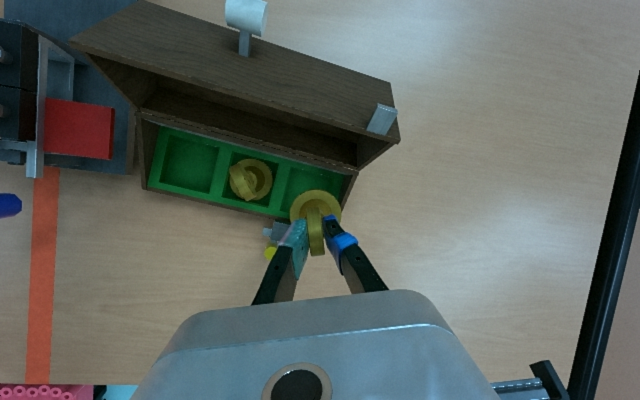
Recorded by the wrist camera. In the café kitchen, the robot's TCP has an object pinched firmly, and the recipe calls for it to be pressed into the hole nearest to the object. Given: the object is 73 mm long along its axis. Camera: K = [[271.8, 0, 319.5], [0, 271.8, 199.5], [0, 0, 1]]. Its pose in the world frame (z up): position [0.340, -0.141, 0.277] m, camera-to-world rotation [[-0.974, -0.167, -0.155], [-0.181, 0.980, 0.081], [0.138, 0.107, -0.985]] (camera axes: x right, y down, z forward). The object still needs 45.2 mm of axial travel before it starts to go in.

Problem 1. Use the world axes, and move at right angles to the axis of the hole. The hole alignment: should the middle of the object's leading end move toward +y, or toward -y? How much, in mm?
-y, 11.2 mm

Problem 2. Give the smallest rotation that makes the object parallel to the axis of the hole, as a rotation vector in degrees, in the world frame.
[2, -7, 0]

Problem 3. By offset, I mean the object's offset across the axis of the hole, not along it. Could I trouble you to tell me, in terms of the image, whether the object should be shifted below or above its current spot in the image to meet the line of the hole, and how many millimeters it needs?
Above, 11.8 mm

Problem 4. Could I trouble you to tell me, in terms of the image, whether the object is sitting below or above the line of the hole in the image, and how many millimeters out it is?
Below, 11.8 mm

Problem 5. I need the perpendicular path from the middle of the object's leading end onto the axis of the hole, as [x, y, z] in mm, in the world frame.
[4.5, -11.2, 0.0]

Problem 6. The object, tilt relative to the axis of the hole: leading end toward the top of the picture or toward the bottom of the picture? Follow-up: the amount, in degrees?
up, 1°

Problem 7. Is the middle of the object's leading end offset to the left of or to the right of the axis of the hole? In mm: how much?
right, 2.4 mm

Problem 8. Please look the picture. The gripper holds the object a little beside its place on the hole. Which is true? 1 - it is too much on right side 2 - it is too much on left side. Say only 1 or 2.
1
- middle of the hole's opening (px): (307, 194)
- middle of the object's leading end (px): (315, 213)
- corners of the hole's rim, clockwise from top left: (290, 166), (334, 177), (323, 221), (279, 210)
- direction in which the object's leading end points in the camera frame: [-0.02, -0.12, 0.99]
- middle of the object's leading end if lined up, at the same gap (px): (312, 199)
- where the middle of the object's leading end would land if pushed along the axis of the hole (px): (309, 206)
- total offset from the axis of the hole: 12.1 mm
